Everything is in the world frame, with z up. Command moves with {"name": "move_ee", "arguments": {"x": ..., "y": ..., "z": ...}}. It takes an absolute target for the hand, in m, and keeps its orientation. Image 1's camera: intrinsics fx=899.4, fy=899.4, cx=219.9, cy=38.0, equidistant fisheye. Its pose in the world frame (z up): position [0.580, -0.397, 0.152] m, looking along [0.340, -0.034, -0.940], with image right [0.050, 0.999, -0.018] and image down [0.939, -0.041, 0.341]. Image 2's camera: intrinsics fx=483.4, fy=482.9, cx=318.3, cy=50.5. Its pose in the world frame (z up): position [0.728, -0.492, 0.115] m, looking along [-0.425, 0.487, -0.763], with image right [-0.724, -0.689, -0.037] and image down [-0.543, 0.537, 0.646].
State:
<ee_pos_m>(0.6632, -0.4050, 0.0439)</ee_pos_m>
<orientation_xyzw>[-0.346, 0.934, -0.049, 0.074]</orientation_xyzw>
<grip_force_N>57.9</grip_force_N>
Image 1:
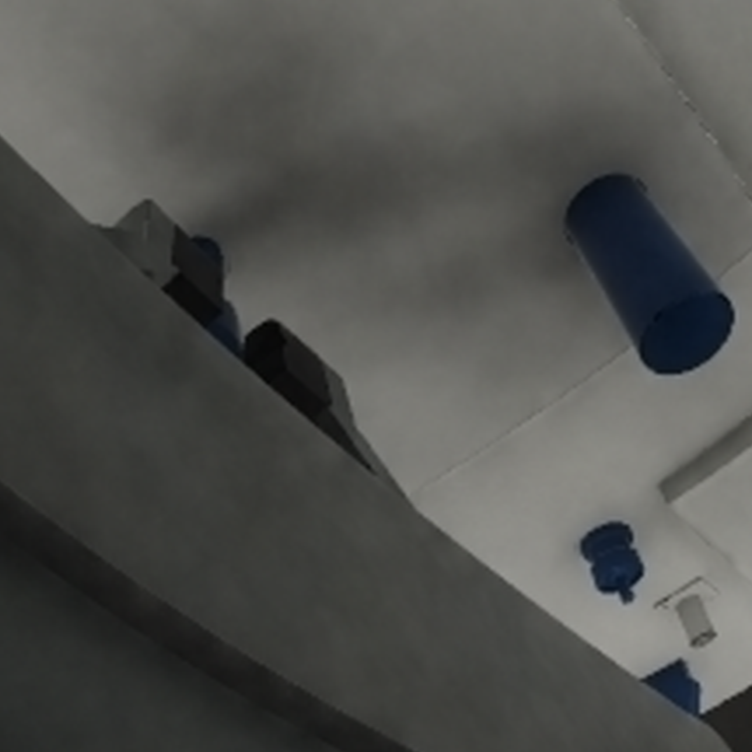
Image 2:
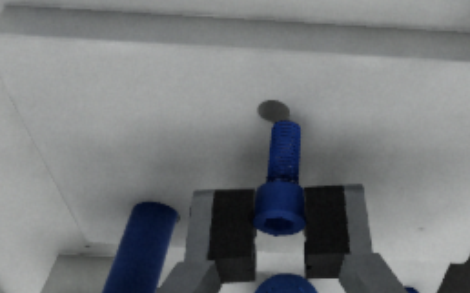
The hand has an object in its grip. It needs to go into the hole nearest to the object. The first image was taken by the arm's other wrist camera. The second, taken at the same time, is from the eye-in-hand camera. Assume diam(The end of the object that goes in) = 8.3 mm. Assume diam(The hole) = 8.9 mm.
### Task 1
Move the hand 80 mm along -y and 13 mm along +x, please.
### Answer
{"name": "move_ee", "arguments": {"x": 0.6762, "y": -0.4850, "z": 0.0439}}
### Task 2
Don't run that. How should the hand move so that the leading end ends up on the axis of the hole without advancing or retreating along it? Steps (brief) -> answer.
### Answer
Now at (0.6632, -0.4050, 0.0439)
Move by (0.0049, 0.0006, 0.0000)
x: 0.6632 + 0.0049 = 0.6681
y: -0.4050 + 0.0006 = -0.4044
z: 0.0439 + 0.0000 = 0.0439
Answer: {"name": "move_ee", "arguments": {"x": 0.6681, "y": -0.4044, "z": 0.0439}}
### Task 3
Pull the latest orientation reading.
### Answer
[-0.346, 0.934, -0.049, 0.074]
